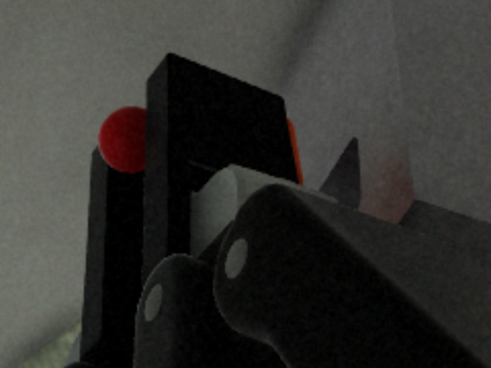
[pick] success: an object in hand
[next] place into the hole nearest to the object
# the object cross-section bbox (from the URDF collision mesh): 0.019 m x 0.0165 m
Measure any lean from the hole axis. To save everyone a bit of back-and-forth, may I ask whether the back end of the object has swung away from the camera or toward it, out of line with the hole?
Toward
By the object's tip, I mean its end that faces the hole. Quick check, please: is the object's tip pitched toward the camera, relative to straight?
No
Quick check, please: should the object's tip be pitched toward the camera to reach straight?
Yes
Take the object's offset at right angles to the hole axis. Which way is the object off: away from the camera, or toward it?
toward
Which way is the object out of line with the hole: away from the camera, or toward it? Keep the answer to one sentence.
It is out of line toward the camera.
